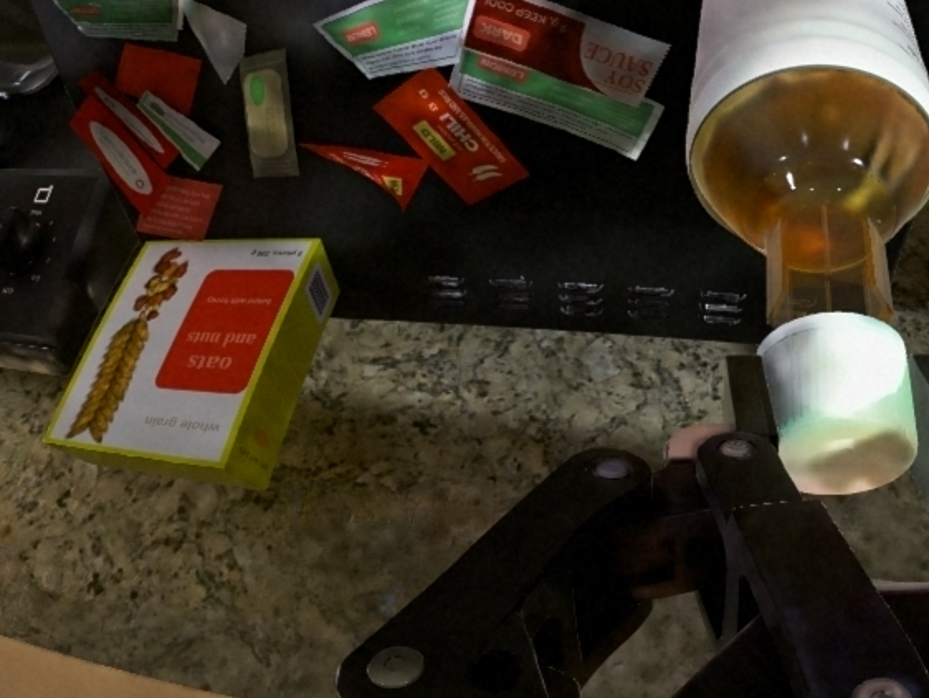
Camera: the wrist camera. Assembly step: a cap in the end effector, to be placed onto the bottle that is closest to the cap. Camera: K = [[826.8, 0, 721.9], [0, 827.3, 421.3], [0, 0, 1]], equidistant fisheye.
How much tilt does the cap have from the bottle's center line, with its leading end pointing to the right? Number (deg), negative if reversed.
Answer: 0
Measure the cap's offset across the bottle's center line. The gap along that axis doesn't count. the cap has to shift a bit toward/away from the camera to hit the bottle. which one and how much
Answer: toward, 4.2 mm
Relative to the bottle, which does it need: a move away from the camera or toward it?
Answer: toward
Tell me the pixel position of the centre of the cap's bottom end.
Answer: (830, 358)
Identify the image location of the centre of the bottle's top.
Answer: (830, 317)
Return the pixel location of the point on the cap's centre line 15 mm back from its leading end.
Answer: (834, 419)
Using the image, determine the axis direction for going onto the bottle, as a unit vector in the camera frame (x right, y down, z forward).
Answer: [0.02, -0.83, 0.55]
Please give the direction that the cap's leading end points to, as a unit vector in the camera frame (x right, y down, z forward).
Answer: [0.02, -0.84, 0.54]
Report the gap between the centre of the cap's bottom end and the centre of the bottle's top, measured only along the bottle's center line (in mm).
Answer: 7.8
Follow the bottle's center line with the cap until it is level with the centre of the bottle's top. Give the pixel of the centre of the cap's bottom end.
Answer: (828, 330)
